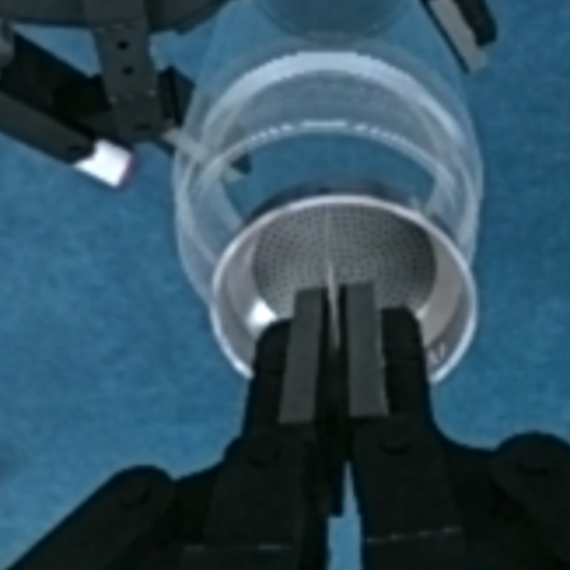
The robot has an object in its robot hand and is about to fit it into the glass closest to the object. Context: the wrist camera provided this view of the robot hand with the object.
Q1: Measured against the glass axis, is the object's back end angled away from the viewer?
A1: No
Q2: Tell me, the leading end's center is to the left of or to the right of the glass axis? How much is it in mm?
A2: 3.8 mm right
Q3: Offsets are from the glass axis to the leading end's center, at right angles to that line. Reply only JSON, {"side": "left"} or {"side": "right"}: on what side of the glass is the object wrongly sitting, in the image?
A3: {"side": "right"}
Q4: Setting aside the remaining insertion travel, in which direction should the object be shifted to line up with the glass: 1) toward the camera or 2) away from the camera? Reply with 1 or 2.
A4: 1
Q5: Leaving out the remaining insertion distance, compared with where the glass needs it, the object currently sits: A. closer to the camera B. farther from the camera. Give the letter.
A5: B
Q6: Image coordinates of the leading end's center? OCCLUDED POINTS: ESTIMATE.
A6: [344, 270]
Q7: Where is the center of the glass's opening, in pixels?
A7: [326, 249]
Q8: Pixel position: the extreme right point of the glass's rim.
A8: [460, 253]
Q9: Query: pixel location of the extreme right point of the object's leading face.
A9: [447, 274]
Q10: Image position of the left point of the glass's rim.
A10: [191, 248]
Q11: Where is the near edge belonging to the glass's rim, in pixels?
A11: [326, 132]
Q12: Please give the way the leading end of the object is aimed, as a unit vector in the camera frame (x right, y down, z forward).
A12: [0.05, -0.68, 0.73]
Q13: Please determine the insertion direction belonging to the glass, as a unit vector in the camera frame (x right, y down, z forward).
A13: [0.04, -0.75, 0.66]
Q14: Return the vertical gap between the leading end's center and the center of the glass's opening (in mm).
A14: 4.1
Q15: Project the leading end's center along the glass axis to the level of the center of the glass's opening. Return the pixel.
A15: [344, 258]
